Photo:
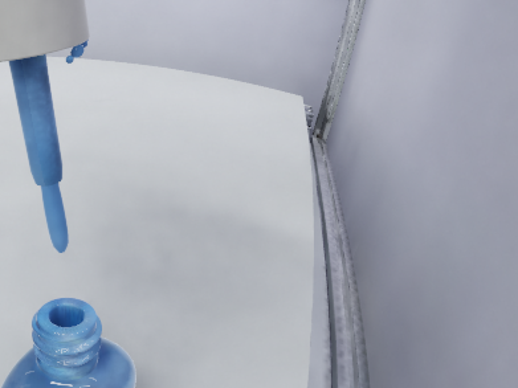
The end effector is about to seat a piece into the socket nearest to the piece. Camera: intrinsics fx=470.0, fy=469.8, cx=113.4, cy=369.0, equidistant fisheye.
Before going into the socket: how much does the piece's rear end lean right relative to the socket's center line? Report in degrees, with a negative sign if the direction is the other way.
-8
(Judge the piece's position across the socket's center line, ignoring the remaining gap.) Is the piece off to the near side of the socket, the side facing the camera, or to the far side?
far
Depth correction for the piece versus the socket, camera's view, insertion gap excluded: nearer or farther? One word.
nearer
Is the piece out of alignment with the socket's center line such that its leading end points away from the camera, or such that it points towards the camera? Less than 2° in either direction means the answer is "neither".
away
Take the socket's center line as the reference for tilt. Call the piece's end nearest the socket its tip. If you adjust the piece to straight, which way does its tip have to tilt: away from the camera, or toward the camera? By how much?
Toward the camera, 4 degrees
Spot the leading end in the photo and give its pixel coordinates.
(61, 250)
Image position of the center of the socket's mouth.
(66, 314)
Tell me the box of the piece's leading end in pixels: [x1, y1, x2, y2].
[53, 245, 69, 255]
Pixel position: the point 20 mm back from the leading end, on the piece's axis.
(41, 140)
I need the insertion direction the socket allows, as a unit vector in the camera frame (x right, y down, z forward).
[-0.06, 0.69, 0.72]
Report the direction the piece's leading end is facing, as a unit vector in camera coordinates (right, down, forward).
[0.08, 0.63, 0.78]
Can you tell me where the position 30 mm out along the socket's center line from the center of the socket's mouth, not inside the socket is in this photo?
(67, 151)
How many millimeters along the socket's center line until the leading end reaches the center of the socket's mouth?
11.4 mm
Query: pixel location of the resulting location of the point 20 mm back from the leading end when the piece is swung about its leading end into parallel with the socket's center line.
(62, 135)
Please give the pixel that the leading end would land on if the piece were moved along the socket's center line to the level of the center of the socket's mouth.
(62, 303)
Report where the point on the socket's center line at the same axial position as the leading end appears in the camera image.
(66, 260)
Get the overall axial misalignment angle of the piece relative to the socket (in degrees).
9
